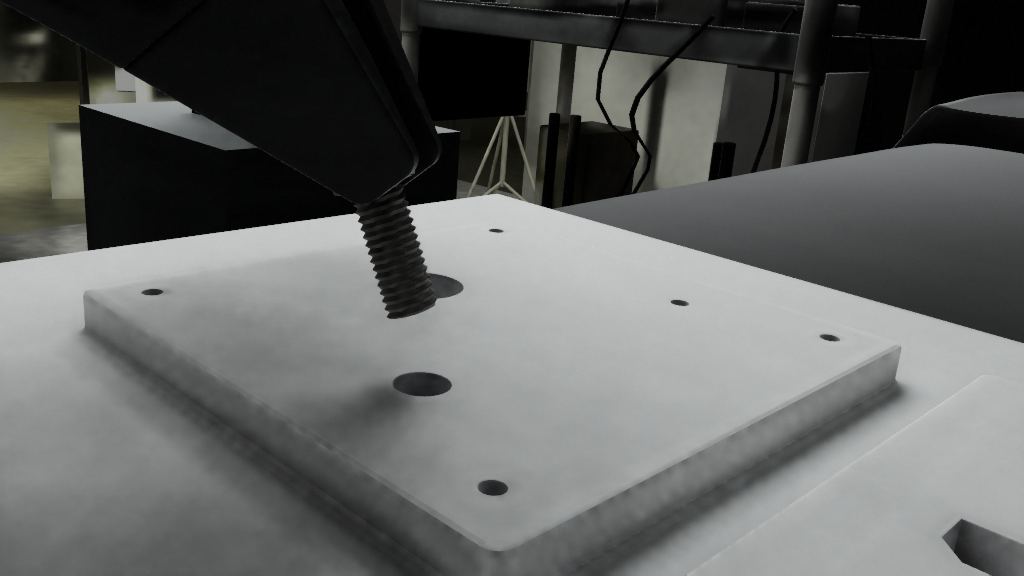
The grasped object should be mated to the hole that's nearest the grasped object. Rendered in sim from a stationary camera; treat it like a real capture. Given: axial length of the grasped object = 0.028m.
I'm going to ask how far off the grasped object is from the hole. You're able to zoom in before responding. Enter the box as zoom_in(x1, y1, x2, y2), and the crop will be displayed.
zoom_in(270, 130, 600, 460)
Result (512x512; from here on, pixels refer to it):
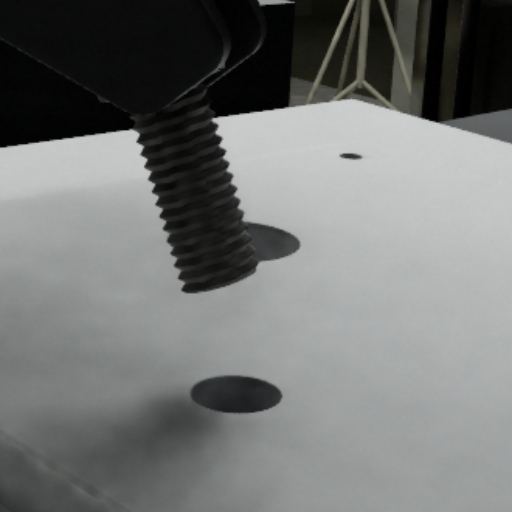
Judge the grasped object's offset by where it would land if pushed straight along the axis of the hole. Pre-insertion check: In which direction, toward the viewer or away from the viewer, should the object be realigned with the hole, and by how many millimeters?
Toward the viewer, 5.3 mm
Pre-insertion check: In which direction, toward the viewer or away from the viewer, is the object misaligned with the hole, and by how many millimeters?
Away from the viewer, 5.3 mm
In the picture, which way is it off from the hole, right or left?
left
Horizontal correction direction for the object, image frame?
right
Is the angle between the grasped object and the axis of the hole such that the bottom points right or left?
Right
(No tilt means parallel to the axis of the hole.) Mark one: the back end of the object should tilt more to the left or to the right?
right
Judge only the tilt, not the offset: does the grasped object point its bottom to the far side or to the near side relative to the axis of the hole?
Near side
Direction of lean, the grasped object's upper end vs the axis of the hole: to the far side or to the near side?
Far side
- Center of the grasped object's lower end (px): [221, 279]
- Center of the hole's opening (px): [236, 393]
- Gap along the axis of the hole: 10.0 mm
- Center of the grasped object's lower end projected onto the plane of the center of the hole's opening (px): [217, 371]
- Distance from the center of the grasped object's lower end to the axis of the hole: 5.6 mm
